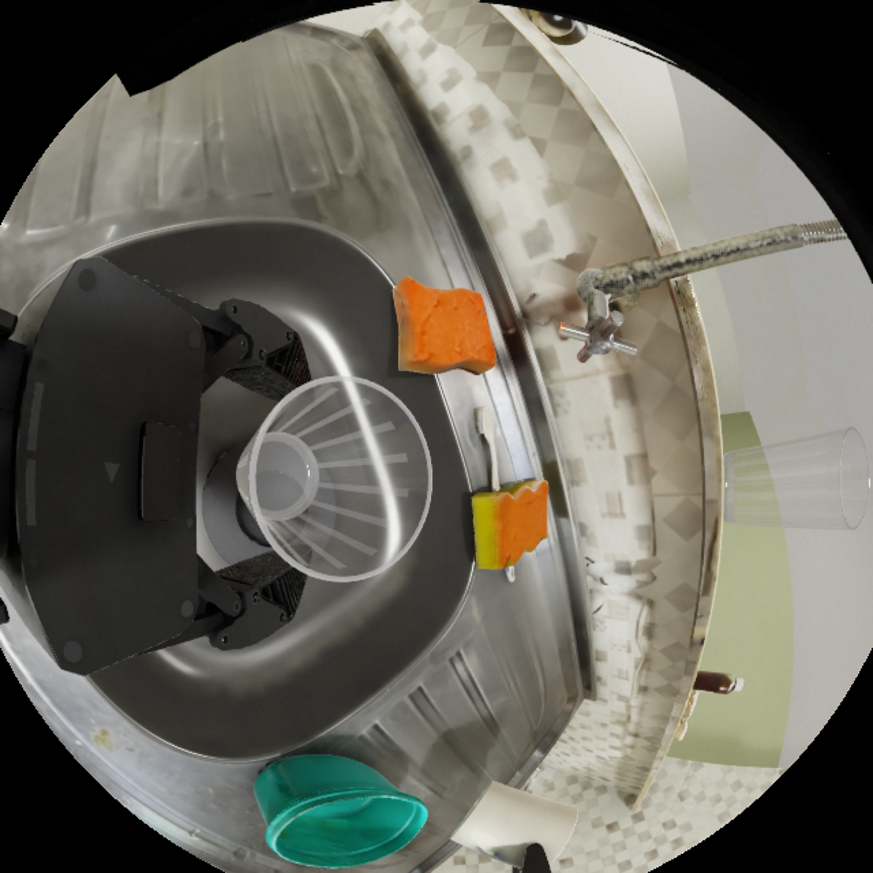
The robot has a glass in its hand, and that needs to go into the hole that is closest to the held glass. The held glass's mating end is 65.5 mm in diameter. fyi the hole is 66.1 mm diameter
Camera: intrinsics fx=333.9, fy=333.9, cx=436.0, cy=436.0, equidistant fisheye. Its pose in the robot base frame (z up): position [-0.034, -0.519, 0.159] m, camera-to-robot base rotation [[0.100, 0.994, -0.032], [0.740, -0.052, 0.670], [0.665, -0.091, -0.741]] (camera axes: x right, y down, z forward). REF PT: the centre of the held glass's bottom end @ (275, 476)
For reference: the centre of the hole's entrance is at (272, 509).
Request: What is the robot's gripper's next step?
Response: Shift the glass 0.0054 m right and 0.0285 m down in the image. Then guide it straight in.
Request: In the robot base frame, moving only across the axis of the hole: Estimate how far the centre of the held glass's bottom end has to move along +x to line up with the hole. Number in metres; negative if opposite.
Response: 0.0289
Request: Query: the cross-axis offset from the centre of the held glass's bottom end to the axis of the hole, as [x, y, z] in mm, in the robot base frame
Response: [28.9, 1.5, 0.0]
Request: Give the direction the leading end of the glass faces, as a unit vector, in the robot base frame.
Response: [0.00, -0.02, -1.00]
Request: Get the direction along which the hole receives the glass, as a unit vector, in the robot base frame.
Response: [0.00, 0.00, -1.00]
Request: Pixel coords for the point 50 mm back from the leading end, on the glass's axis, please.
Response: (295, 477)
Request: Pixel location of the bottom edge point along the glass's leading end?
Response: (275, 515)
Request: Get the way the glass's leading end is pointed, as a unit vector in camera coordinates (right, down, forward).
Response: [-0.68, 0.09, 0.73]
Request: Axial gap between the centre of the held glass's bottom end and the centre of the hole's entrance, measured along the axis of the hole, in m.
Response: Can't tell exactly from nearly end-on: about 0.0190 to 0.0490 m. A side view would settle it.
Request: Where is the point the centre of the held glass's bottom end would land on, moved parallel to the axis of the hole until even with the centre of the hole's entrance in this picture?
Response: (266, 475)
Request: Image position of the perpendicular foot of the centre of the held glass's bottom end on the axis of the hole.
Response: (281, 513)
